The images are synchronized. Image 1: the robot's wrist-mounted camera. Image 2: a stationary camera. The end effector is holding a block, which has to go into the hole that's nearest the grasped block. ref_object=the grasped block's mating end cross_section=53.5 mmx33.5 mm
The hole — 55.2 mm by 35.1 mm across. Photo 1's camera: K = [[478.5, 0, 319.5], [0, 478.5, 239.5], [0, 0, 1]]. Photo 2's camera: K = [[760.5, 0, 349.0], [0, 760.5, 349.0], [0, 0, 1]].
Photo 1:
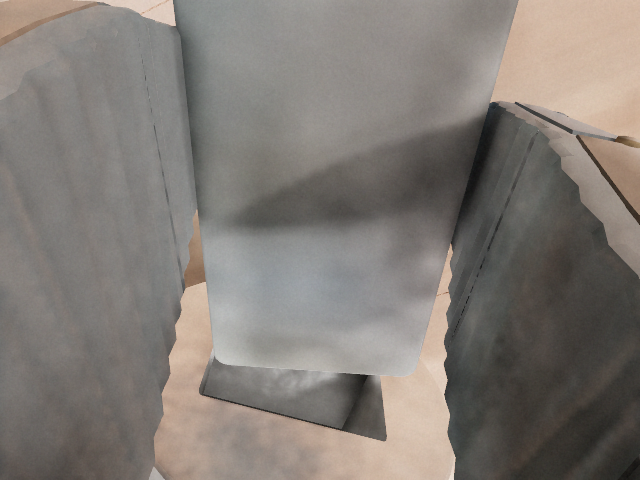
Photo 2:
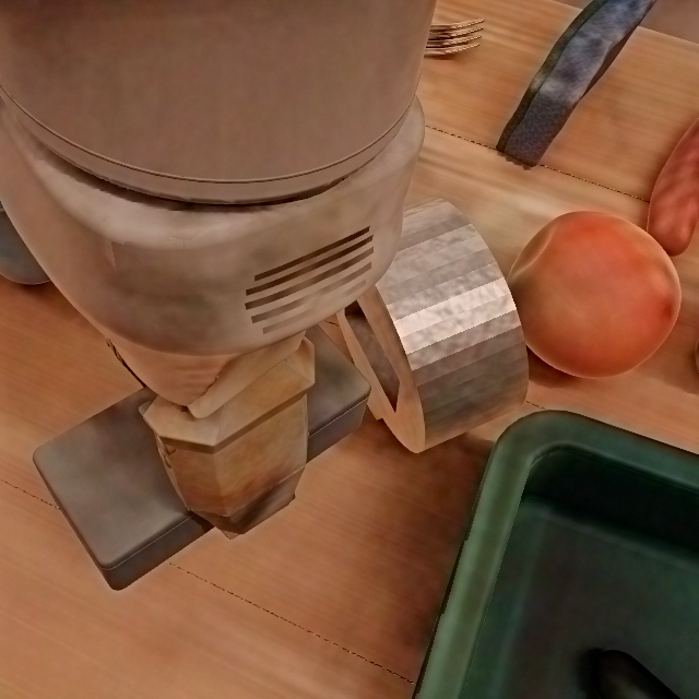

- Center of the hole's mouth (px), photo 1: (299,374)
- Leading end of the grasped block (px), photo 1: (317,326)
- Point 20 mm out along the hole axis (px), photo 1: (319,324)
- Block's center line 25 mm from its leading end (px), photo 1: (322,260)
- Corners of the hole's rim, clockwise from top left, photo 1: (223,316), (378,358), (387,442), (196,394)
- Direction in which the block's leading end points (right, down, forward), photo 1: [-0.06, 0.80, 0.60]
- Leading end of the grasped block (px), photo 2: (331,362)
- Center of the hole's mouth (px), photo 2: (370,345)
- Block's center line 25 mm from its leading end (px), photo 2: (285,391)
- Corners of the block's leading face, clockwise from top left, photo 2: (298,300), (374,385), (363,422), (293,342)
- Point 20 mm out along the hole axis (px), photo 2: (328,362)
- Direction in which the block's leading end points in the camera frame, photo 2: [0.77, -0.48, 0.42]
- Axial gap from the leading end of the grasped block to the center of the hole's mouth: 19 mm
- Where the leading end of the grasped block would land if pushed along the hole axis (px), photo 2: (370,346)
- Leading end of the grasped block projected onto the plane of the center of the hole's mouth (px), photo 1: (298,372)
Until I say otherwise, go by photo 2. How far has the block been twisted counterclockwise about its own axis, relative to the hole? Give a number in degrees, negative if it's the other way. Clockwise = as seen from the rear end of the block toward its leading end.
1
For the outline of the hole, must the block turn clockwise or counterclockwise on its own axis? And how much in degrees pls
1° clockwise
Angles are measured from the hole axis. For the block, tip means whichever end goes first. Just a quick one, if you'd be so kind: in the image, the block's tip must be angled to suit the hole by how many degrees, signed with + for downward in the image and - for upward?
+9°
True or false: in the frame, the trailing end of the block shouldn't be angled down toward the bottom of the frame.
True
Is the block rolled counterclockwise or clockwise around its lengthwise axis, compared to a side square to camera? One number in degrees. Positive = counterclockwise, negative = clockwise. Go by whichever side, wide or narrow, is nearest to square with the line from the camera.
23
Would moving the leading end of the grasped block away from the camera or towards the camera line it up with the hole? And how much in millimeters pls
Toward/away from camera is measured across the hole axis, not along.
0 mm
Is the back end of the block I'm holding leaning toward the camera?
Yes.
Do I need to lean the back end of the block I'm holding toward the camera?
No.
